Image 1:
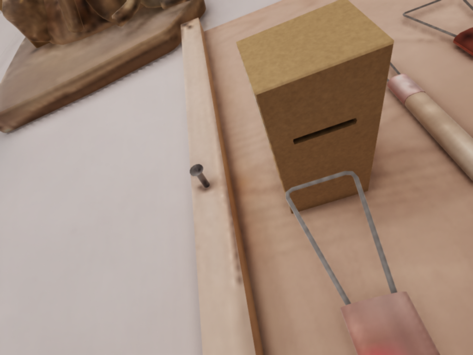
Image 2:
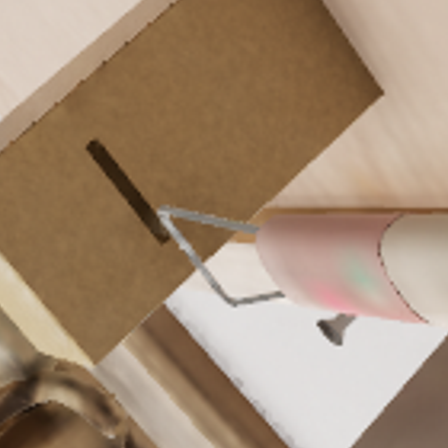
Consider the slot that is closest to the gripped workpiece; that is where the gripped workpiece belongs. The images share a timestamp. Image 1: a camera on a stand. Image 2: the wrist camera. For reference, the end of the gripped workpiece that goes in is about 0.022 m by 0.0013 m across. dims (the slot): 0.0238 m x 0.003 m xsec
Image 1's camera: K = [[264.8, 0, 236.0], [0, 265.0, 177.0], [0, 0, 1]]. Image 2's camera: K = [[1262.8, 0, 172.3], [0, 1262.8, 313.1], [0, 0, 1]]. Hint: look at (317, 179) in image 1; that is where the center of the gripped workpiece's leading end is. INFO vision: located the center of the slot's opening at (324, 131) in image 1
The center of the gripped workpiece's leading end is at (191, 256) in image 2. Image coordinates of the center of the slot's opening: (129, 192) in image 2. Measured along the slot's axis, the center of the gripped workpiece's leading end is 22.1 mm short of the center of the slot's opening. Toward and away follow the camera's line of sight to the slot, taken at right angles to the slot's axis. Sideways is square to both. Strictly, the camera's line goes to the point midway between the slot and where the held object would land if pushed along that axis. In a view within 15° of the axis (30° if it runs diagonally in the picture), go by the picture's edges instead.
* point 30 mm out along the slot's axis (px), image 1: (361, 199)
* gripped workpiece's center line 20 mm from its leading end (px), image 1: (344, 239)
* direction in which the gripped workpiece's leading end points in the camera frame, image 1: [-0.17, -0.78, 0.60]
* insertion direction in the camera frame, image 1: [-0.17, -0.78, 0.61]
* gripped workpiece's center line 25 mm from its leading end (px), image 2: (261, 260)
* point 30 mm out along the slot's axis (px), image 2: (197, 189)
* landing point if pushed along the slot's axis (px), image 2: (142, 252)
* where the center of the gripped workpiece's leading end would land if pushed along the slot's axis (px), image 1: (295, 131)
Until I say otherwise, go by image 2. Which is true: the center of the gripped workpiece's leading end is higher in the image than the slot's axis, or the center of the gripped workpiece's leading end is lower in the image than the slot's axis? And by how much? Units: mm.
11.1 mm lower
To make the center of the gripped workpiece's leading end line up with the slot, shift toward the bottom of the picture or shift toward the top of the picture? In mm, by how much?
11.1 mm up
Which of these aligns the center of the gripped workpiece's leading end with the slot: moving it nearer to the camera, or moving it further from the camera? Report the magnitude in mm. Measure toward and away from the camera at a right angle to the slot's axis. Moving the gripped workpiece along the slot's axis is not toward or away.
2.8 mm nearer
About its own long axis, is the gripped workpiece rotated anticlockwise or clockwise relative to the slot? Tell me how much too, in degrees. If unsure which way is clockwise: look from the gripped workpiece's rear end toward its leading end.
0.4° clockwise
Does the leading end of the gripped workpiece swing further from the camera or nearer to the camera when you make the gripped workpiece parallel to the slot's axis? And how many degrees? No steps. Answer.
0.5° further
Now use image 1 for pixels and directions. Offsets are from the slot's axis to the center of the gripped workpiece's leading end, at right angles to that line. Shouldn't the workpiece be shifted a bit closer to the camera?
No
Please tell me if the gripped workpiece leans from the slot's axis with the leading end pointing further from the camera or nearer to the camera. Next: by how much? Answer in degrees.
0.7° nearer
